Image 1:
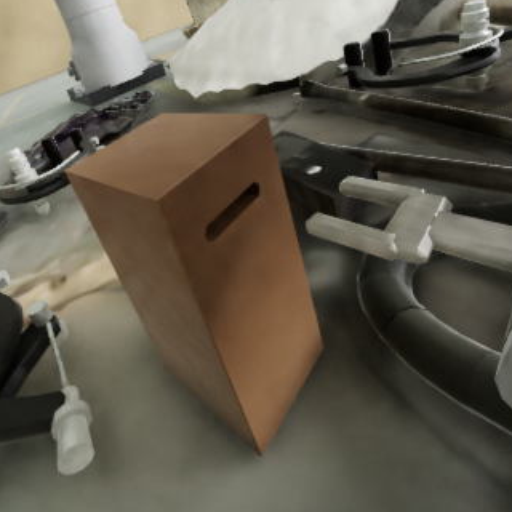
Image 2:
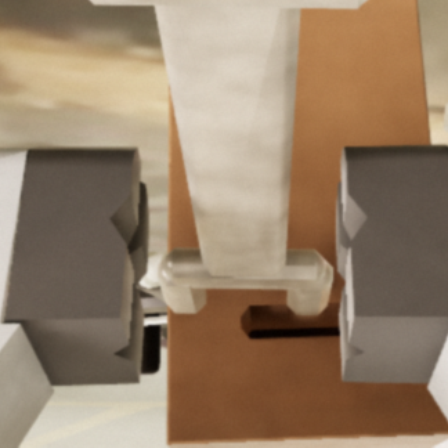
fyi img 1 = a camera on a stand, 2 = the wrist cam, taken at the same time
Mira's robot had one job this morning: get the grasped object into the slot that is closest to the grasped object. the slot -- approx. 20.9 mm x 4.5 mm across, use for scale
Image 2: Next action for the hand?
Swing the grasped object's tail end 3° toward the bottom of the picture, pivoting on its leading end. Twist it 3° anticlockwise, as seen from its tail end. Move the grasped object 9.2 mm to the right and 0.7 mm toward the top of the picture. Then push it straight in.
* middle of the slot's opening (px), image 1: [234, 210]
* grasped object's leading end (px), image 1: [326, 202]
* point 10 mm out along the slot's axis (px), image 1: [270, 220]
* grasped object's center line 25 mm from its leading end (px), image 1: [484, 241]
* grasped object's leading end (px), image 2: [246, 301]
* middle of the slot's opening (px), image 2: [315, 319]
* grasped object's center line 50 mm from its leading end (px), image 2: [238, 166]
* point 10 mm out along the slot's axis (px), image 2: [318, 307]
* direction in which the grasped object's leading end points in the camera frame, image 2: [-0.01, 0.47, 0.88]
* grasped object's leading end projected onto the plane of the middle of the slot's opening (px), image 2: [249, 325]
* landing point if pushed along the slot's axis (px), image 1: [256, 187]

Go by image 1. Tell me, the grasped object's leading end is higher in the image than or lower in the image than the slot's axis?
higher

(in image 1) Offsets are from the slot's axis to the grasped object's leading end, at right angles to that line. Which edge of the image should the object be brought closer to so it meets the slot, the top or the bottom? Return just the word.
bottom
